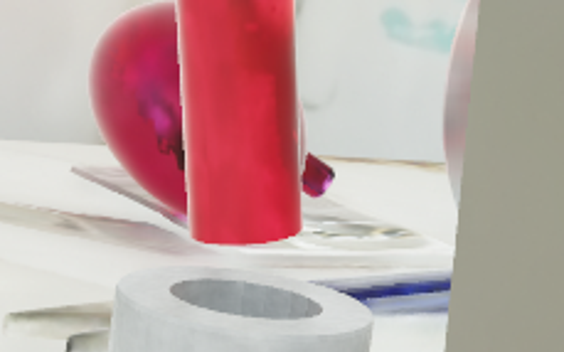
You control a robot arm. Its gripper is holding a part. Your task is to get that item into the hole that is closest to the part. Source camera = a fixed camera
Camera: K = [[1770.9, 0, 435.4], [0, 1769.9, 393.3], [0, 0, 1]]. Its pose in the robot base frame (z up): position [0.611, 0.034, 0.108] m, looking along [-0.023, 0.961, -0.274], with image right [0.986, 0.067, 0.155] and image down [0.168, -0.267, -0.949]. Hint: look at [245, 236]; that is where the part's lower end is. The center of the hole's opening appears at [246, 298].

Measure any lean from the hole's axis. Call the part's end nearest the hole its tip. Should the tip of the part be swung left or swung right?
It should be swung left.
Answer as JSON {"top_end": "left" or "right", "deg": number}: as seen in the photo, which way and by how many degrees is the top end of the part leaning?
{"top_end": "left", "deg": 7}
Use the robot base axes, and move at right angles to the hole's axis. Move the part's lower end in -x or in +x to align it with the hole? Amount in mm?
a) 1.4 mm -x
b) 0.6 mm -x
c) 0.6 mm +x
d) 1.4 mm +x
d
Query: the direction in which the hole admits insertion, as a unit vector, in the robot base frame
[0.00, 0.00, -1.00]
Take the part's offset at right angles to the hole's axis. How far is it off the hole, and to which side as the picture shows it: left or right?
1.0 mm to the left
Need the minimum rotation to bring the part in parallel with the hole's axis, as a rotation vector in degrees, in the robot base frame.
[-4, 7, 0]
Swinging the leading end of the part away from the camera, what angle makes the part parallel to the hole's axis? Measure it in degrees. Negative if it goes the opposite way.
-3
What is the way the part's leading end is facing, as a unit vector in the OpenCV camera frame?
[-0.04, 0.94, 0.34]
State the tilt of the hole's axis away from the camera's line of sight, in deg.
76
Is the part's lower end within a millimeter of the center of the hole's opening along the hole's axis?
no
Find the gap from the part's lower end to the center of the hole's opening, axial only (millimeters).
6.9
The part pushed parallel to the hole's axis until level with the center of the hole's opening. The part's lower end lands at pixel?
[238, 291]
